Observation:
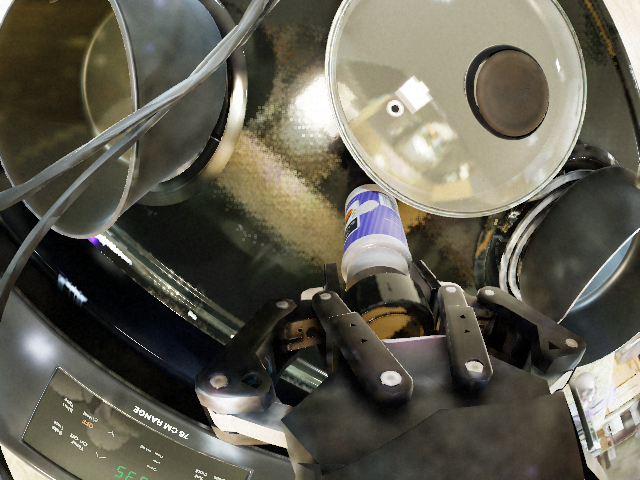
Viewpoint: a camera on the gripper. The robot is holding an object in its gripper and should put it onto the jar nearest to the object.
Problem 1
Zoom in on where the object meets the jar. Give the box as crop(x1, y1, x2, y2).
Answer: crop(310, 210, 450, 350)
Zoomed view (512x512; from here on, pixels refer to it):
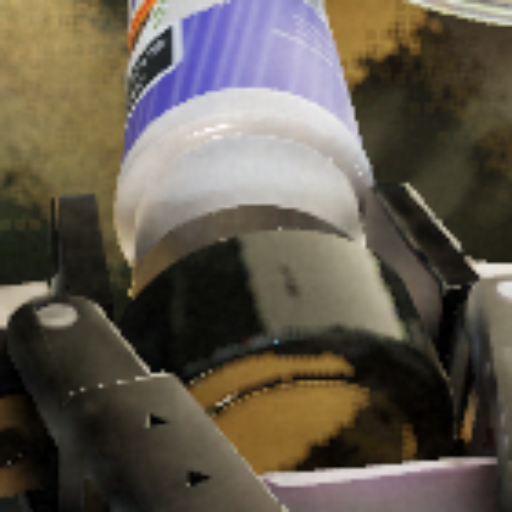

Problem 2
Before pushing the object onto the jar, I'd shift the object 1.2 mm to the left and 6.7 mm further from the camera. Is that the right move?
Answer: No. Swing the object's tail end 7° to the left and 5° further from the camera, pivoting on its leading end. Then make that move, and guide it straight on.
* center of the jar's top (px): (252, 300)
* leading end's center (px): (264, 358)
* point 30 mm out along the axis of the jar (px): (261, 453)
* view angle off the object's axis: 44°
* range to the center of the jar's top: 16.5 cm
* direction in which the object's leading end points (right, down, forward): [0.00, -0.47, 0.88]
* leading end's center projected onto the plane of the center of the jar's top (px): (257, 268)
